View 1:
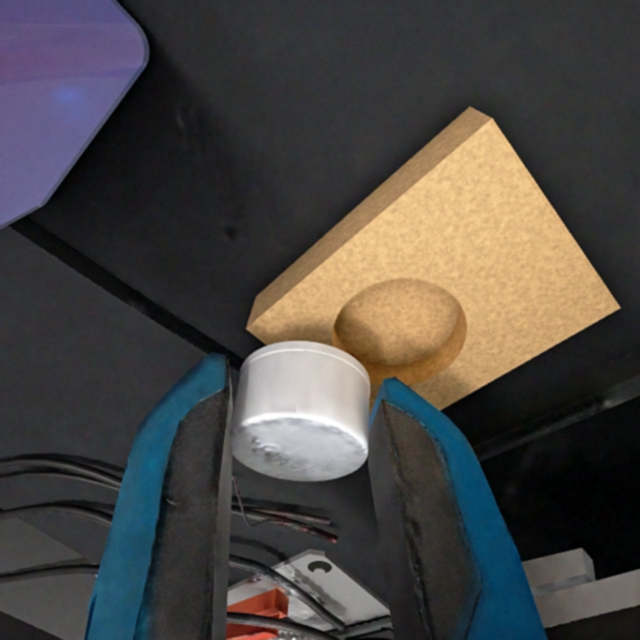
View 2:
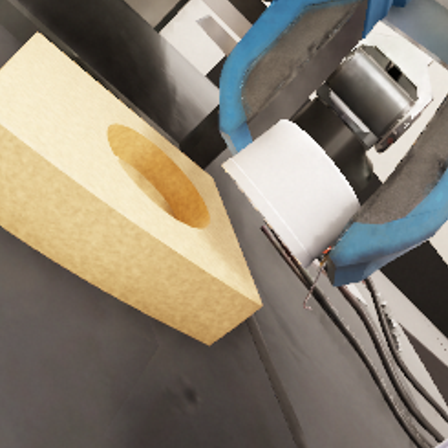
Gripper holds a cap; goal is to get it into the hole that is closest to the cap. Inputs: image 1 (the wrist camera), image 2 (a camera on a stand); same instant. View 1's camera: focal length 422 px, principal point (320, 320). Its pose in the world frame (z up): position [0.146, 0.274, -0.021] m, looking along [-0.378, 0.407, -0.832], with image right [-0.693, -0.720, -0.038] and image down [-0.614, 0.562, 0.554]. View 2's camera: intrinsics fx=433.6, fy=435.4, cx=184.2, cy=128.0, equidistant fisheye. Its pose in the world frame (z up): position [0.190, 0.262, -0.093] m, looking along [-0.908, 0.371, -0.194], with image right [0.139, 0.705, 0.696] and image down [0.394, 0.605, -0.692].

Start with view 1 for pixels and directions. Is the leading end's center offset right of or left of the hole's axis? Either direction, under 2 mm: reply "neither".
left
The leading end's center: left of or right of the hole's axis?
left
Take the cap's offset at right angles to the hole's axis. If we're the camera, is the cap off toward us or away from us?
away from us
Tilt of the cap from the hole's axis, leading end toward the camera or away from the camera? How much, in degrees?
12° toward
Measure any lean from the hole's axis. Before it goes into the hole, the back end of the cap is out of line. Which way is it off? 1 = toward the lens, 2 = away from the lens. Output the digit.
2
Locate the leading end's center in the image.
(304, 383)
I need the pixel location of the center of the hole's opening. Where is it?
(398, 336)
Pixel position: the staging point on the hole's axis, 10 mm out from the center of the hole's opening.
(402, 355)
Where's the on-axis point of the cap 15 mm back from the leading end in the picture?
(299, 425)
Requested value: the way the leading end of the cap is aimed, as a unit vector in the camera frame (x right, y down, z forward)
[0.07, -0.72, 0.69]
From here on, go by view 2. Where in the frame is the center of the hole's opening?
(160, 174)
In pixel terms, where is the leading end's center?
(263, 217)
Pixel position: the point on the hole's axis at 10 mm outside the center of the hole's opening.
(182, 152)
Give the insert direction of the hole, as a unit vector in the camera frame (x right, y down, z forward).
[-0.70, 0.69, 0.19]
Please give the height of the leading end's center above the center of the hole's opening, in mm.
14.1
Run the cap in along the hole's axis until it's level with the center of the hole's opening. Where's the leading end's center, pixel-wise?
(229, 246)
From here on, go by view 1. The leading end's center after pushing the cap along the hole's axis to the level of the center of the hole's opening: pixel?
(307, 354)
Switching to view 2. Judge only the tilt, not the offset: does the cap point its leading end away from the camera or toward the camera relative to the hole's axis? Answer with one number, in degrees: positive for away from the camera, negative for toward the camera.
-12
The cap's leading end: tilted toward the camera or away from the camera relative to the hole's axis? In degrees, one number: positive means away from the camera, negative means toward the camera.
-12
